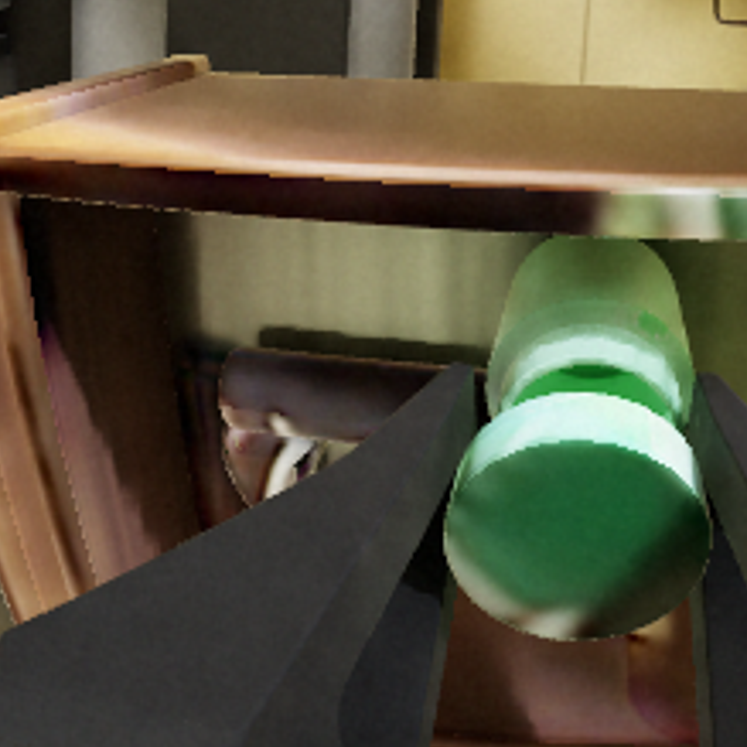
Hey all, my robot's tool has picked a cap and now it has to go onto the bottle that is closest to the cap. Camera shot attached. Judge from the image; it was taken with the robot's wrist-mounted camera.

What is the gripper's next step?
Move the cap 1 mm right and 2 mm towards the camera. Then push it straight on.
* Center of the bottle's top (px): (588, 441)
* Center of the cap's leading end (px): (578, 495)
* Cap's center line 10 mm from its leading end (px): (577, 545)
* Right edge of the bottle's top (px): (686, 443)
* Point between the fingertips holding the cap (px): (582, 404)
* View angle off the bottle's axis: 32 degrees
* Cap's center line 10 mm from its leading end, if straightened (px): (576, 545)
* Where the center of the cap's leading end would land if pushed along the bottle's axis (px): (581, 454)
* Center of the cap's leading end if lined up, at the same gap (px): (587, 481)
